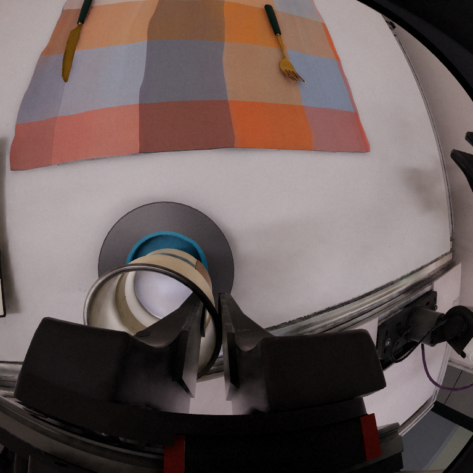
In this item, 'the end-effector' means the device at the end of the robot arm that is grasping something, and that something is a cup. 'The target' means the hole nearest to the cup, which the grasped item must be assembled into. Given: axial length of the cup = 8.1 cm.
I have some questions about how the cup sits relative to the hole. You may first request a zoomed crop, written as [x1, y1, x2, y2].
[80, 180, 260, 360]
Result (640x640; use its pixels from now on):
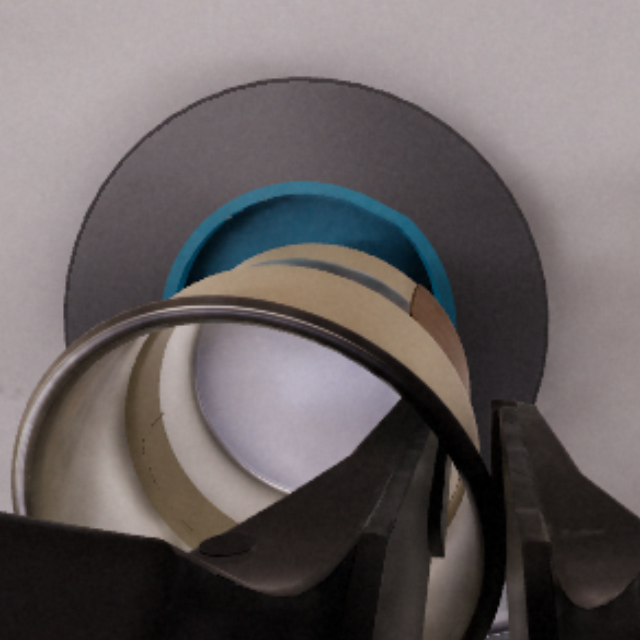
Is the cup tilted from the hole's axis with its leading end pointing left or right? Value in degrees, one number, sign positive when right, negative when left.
+10.0
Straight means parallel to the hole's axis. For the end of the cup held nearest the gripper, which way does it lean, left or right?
left
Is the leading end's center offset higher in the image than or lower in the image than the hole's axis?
Lower
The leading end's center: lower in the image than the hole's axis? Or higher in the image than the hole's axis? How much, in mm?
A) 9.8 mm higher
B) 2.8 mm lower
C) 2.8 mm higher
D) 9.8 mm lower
D
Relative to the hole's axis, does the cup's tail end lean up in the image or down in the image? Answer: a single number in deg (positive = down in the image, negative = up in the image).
+6.6
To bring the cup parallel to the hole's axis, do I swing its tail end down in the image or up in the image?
Up
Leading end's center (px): [323, 379]
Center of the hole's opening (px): [305, 330]
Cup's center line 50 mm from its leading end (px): [280, 468]
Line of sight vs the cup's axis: 21.6°
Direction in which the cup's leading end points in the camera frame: [-0.11, -0.12, 0.99]
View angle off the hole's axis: 9.3°
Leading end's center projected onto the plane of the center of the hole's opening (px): [322, 367]
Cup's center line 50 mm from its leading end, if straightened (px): [326, 439]
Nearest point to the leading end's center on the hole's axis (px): [304, 339]
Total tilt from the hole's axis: 12.0°
